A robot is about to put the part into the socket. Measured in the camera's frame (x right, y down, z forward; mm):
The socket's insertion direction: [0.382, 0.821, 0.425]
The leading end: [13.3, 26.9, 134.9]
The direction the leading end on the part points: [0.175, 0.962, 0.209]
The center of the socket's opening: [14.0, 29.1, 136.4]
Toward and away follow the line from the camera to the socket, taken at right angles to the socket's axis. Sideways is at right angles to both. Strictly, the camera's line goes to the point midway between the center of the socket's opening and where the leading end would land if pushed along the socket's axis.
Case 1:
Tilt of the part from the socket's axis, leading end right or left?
left
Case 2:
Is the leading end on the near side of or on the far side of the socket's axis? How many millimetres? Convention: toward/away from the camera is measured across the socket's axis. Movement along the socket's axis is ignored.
0.4 mm to the near side
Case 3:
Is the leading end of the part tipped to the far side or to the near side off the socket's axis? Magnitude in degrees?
13° to the near side
